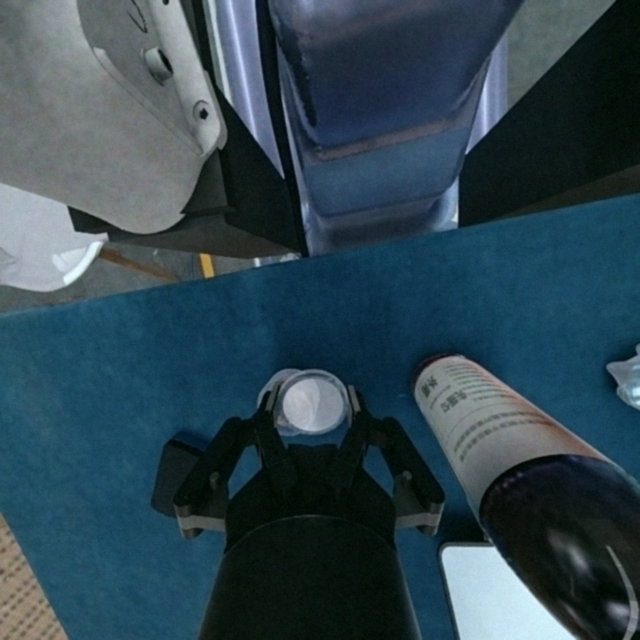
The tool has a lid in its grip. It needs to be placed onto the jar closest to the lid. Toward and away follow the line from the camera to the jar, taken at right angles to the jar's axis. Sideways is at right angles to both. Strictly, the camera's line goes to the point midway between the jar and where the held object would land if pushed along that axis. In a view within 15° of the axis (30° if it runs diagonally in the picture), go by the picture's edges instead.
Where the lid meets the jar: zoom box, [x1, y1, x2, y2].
[210, 270, 410, 470]
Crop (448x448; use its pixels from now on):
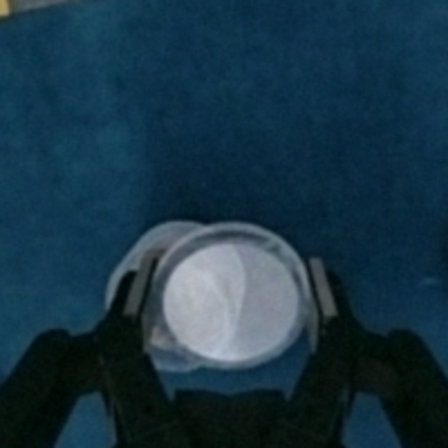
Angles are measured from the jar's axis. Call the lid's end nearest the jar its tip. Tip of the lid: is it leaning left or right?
Left.
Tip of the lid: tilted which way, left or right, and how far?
9° to the left
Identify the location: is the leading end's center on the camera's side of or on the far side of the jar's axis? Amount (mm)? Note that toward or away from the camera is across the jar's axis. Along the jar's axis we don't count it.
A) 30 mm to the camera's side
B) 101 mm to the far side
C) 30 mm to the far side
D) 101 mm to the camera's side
A
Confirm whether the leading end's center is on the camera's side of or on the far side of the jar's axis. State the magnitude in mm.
camera's side, 30 mm
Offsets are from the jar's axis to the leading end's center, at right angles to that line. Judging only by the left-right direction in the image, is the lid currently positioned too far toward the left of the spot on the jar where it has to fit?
No
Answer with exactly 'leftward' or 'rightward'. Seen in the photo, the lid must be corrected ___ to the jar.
leftward
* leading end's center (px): (230, 292)
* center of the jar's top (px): (166, 317)
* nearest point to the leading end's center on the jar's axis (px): (160, 332)
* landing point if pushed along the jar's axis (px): (234, 279)
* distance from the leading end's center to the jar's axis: 36 mm
